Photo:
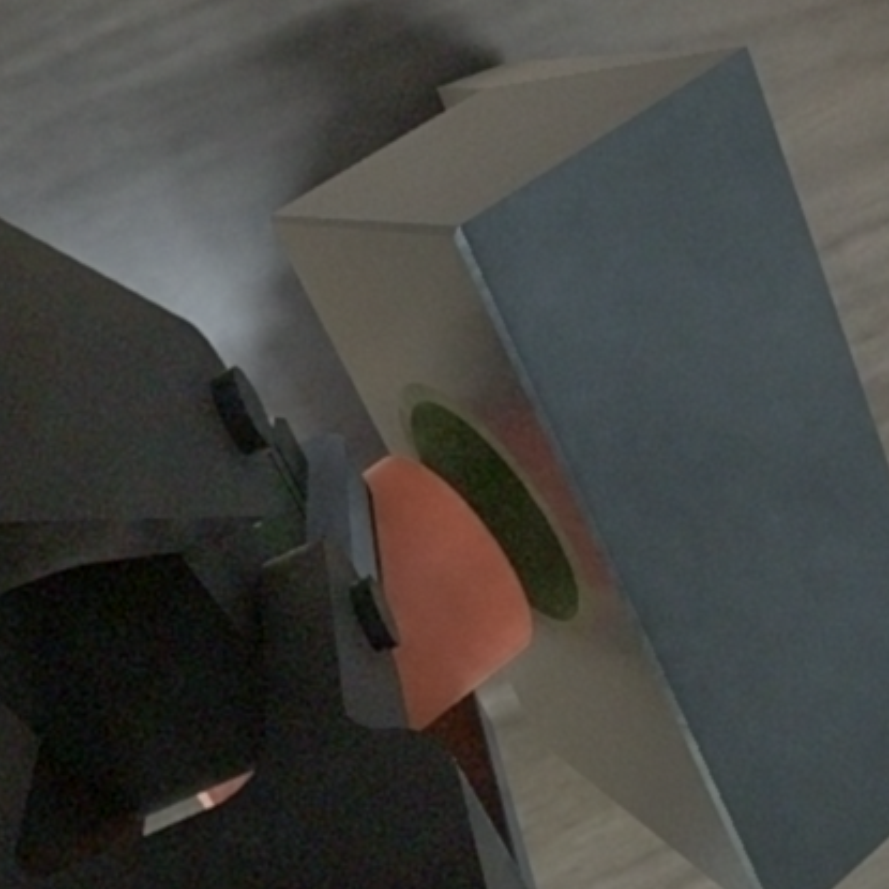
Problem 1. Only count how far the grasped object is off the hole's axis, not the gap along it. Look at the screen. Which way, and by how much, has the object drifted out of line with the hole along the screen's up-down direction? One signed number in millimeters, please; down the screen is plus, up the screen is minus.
+1 mm
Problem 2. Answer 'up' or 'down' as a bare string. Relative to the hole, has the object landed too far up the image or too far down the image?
down
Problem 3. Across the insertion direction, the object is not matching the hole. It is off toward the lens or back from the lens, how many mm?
Back from the lens, 10 mm.
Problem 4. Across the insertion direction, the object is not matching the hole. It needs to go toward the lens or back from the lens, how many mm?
Toward the lens, 10 mm.
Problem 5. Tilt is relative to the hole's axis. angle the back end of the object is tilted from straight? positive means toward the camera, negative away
+4.2°
